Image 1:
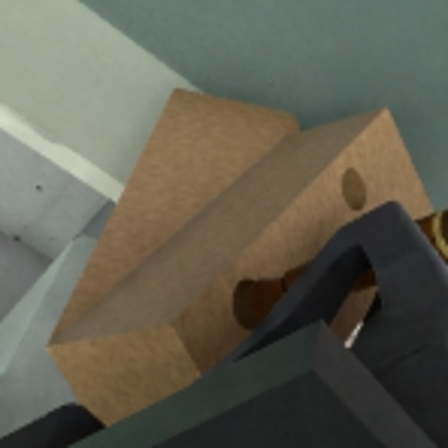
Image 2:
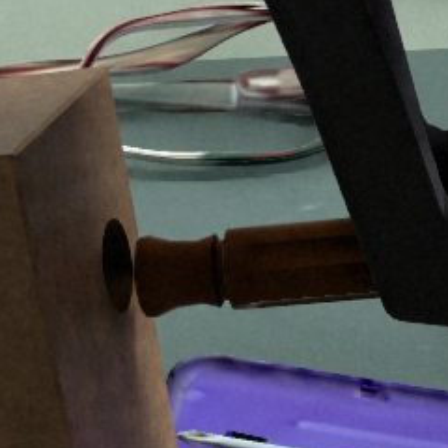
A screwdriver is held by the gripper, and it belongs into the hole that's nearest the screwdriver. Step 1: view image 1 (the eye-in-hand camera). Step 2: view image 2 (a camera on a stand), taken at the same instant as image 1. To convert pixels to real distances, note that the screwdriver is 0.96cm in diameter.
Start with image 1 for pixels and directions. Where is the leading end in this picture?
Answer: (264, 301)
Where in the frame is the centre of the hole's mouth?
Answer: (249, 304)
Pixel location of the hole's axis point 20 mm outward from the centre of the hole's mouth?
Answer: (324, 290)
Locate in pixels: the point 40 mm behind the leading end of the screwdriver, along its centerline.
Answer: (416, 246)
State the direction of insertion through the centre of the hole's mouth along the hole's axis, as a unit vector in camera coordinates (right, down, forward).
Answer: [-0.84, 0.19, 0.51]
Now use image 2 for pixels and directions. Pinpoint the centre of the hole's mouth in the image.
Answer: (117, 265)
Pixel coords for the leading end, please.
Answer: (141, 277)
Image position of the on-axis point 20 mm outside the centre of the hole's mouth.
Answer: (284, 249)
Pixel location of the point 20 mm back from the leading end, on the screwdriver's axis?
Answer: (313, 262)
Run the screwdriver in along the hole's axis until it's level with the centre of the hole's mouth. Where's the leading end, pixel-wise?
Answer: (118, 279)
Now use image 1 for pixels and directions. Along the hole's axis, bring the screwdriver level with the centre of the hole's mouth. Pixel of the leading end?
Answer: (254, 302)
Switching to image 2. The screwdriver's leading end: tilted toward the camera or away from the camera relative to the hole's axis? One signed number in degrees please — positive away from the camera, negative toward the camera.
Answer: -7.3
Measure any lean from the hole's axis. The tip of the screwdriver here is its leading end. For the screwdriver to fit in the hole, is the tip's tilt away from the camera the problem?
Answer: No
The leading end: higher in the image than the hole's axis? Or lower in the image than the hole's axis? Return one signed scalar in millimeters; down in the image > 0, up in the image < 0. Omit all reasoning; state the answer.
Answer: +1.6
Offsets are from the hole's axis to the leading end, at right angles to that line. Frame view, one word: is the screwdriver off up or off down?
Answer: down
